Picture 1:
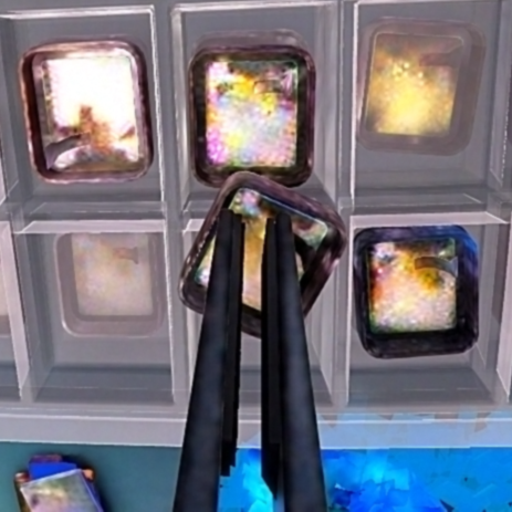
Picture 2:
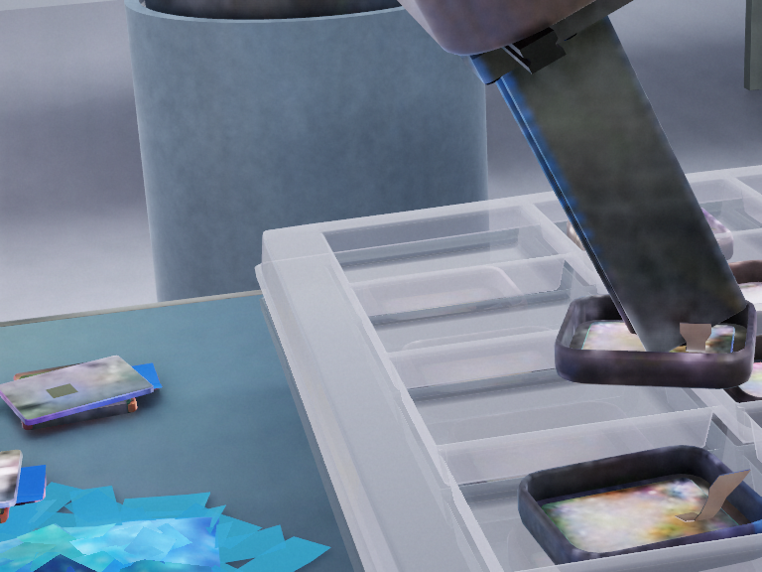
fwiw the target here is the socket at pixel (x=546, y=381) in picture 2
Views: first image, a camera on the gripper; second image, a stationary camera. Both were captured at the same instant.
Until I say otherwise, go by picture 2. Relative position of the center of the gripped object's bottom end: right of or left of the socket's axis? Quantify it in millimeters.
26 mm right

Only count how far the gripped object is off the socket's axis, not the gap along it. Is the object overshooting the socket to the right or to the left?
right

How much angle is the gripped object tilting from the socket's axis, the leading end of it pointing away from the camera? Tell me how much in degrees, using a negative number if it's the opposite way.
-1

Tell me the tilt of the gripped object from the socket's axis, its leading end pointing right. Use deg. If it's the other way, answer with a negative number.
1

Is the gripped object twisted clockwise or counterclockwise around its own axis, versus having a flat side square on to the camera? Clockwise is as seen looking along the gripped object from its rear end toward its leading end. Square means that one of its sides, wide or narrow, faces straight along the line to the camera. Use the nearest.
Clockwise

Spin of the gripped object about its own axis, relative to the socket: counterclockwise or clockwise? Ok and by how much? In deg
26 degrees clockwise

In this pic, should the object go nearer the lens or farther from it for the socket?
Nearer

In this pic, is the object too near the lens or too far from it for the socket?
Too far
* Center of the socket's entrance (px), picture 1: (259, 320)
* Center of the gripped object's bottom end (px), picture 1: (259, 248)
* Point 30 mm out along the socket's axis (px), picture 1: (264, 406)
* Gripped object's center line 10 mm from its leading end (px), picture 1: (260, 268)
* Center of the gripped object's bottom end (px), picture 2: (657, 357)
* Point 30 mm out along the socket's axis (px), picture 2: (544, 264)
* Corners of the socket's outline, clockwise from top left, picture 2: (391, 360), (641, 327), (717, 405), (435, 444)
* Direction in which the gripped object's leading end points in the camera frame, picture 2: [0.07, 0.94, 0.33]
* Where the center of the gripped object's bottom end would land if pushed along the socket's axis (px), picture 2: (657, 366)
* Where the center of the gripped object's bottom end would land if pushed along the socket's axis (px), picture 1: (259, 243)

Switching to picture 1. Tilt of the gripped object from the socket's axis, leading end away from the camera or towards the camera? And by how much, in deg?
0 degrees
